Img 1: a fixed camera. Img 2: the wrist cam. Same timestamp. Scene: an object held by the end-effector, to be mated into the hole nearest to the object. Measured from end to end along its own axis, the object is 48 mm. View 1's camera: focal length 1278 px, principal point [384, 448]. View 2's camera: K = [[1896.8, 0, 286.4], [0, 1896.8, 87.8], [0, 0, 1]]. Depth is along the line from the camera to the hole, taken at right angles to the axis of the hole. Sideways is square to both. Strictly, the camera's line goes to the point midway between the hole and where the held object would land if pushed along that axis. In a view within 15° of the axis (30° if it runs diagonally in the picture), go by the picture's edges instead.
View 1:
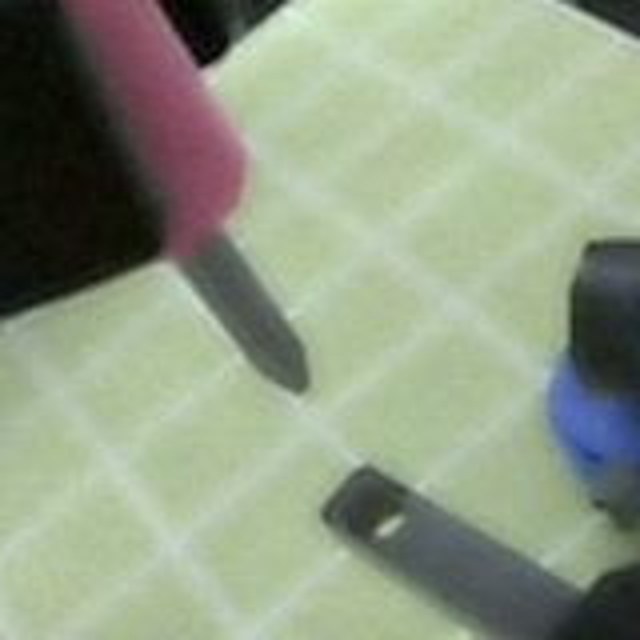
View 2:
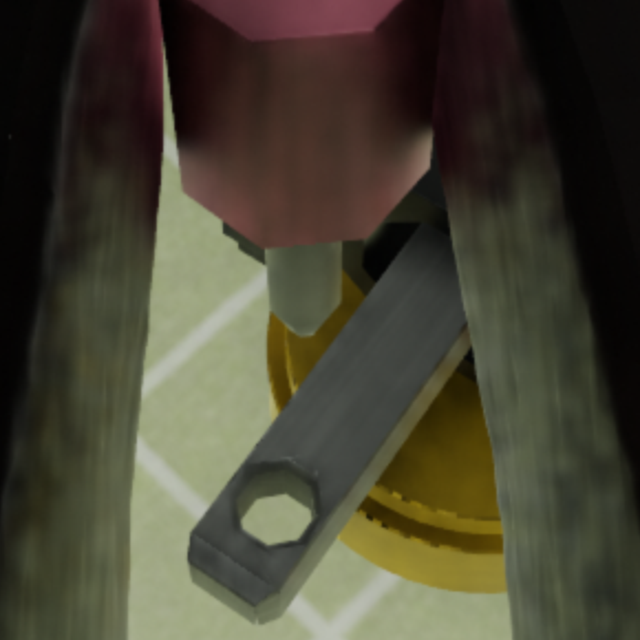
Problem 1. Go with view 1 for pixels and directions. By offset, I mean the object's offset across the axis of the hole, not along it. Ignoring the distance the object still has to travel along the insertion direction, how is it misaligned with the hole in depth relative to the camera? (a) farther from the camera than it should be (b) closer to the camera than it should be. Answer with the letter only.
b

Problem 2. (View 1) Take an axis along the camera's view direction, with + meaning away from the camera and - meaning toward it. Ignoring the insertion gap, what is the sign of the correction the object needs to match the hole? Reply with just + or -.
+

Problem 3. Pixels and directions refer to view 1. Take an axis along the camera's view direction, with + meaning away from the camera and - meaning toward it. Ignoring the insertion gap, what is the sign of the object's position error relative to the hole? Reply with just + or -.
-

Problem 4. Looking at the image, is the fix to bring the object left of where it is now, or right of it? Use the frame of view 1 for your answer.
The fix is to bring it left.

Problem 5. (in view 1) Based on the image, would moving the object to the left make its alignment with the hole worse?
No

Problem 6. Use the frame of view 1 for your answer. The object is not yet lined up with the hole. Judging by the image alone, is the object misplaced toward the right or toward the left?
Toward the right
